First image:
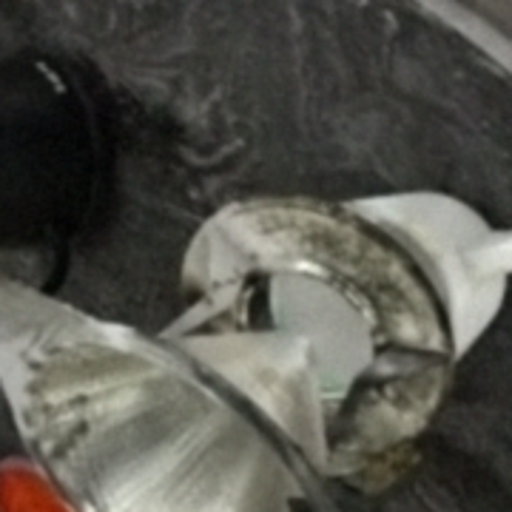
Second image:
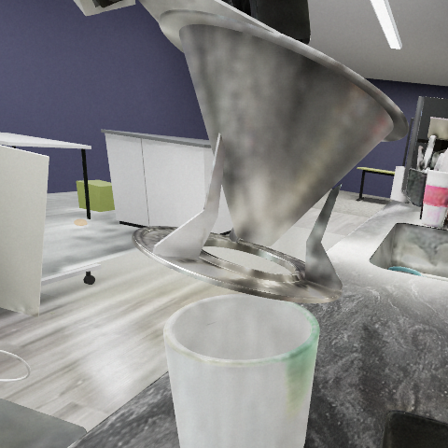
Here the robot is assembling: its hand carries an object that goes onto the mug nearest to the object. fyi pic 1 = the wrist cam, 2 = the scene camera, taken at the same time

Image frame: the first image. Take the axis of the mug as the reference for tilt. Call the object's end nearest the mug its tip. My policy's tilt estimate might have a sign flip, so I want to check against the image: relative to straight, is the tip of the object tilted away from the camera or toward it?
The tip is tilted toward the camera.

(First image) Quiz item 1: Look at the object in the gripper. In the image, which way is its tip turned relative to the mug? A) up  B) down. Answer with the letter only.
A

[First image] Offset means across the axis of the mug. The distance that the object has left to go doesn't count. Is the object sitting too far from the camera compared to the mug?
Yes

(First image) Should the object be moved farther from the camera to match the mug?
No
